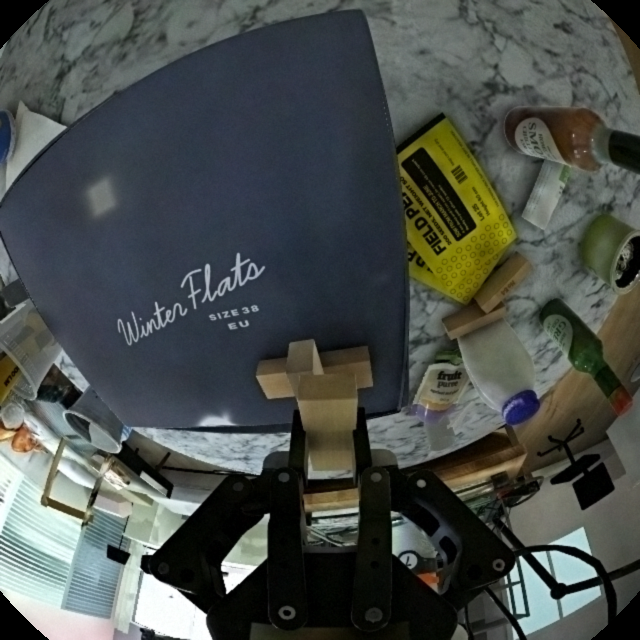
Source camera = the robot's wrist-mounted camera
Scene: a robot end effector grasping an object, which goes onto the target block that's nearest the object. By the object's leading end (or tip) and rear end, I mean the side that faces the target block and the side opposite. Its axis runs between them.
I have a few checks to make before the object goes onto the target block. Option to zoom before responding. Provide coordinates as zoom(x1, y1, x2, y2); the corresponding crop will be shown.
zoom(220, 280, 410, 470)
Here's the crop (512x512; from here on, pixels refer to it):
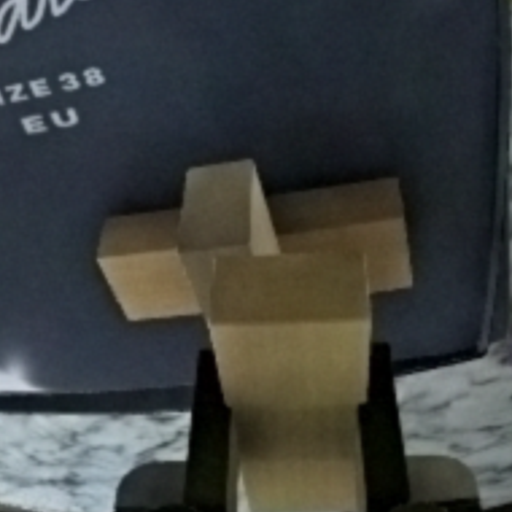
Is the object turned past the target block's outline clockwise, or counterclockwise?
clockwise
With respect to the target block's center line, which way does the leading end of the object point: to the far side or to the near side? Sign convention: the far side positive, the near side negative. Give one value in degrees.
-1
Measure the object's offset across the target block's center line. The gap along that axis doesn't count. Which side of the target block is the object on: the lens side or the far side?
the lens side
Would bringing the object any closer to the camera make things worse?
Yes
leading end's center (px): (297, 376)
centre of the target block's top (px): (255, 360)
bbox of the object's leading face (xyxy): [213, 248, 364, 461]
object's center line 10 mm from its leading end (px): (298, 418)
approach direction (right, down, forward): [0.01, -0.59, 0.81]
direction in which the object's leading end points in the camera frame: [0.01, -0.60, 0.80]
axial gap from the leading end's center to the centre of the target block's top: 12.5 mm
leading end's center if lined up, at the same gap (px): (254, 407)
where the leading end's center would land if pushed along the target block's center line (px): (297, 328)
